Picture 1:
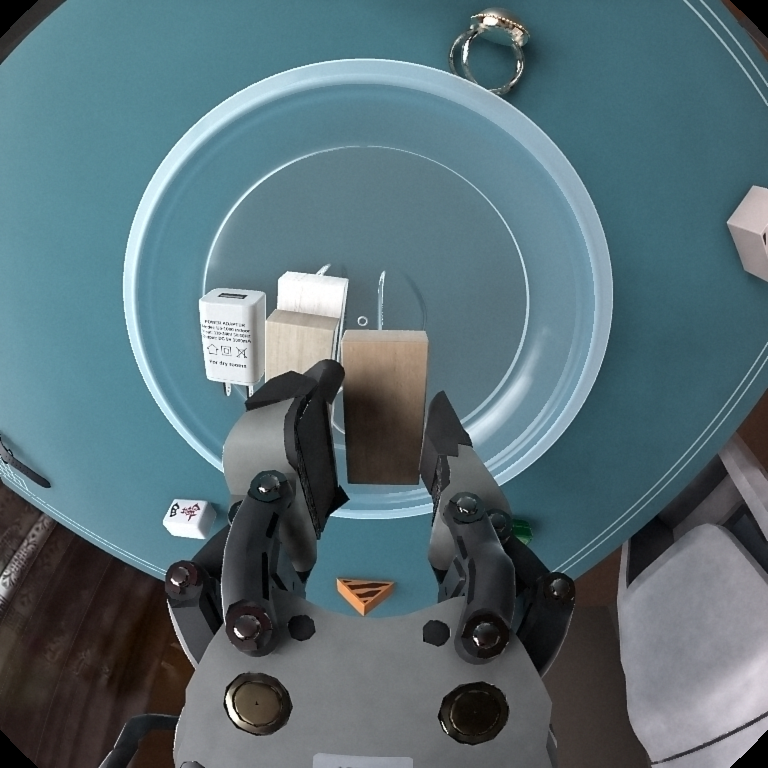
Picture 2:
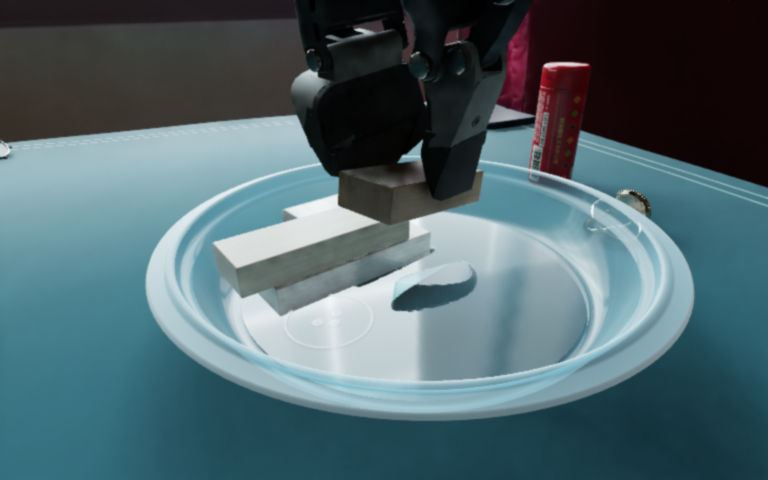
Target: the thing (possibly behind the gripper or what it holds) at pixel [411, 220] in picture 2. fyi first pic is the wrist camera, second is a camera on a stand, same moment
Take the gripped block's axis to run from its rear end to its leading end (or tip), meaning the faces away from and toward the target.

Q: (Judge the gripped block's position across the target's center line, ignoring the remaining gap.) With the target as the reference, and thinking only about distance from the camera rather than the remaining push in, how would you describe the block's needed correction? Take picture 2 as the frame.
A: Further from the camera
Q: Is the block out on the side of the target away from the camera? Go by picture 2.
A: No
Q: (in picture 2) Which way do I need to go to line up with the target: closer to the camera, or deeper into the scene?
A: Deeper into the scene.
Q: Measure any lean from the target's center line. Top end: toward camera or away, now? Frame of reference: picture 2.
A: away
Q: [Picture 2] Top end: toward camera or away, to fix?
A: toward
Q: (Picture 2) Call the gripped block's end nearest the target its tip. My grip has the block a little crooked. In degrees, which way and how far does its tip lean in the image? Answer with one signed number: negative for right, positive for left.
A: 5.2°
